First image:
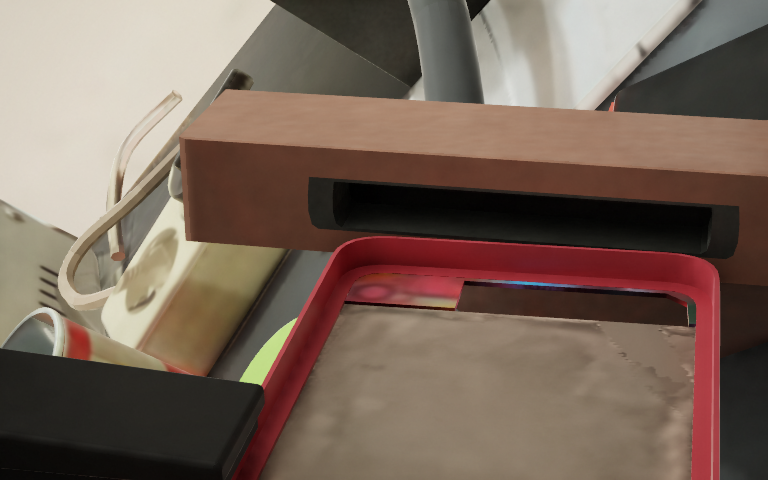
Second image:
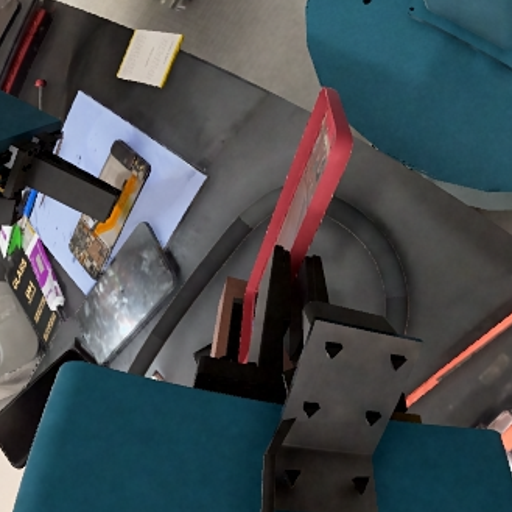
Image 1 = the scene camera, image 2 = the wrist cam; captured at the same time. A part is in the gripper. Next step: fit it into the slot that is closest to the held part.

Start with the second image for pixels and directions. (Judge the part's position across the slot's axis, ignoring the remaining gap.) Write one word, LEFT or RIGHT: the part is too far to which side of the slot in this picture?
RIGHT

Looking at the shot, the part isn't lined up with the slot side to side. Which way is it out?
Right

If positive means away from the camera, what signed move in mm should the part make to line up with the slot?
-4.1 mm
